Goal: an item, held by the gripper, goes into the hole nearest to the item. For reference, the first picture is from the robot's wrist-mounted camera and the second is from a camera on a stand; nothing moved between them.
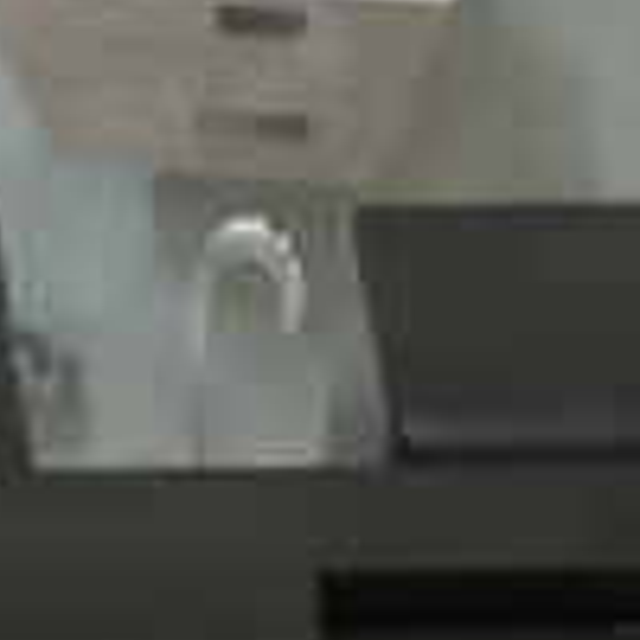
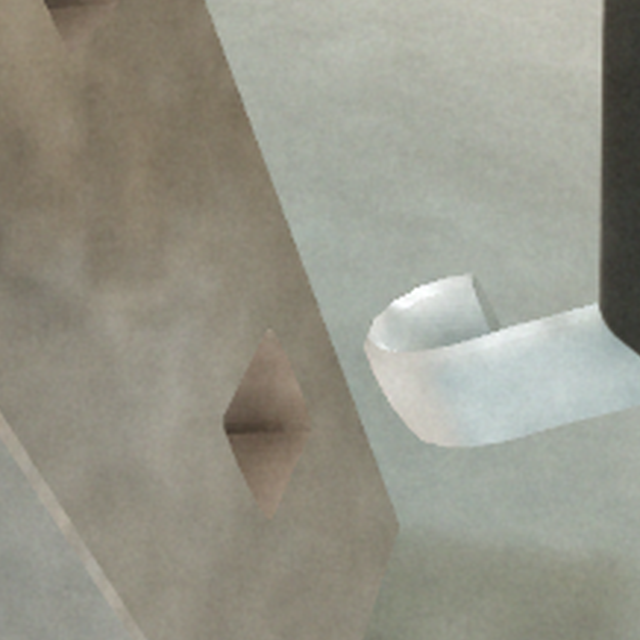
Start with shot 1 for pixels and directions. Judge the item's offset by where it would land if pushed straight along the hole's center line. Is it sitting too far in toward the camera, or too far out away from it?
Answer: Too far in toward the camera
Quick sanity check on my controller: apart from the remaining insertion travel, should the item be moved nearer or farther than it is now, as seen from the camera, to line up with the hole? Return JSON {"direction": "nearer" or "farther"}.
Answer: {"direction": "farther"}
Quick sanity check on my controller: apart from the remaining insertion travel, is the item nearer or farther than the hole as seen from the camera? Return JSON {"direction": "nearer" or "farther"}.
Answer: {"direction": "nearer"}
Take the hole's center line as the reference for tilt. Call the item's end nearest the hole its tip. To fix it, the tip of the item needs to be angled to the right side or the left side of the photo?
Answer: It needs to be angled to the right side.
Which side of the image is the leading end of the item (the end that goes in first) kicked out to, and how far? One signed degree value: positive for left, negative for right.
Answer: 5°
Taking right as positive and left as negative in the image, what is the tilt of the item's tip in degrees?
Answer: -5°
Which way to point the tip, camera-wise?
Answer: Toward the camera.
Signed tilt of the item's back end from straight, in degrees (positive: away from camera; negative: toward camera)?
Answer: -10°
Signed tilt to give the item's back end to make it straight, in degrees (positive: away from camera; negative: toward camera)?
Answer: +10°
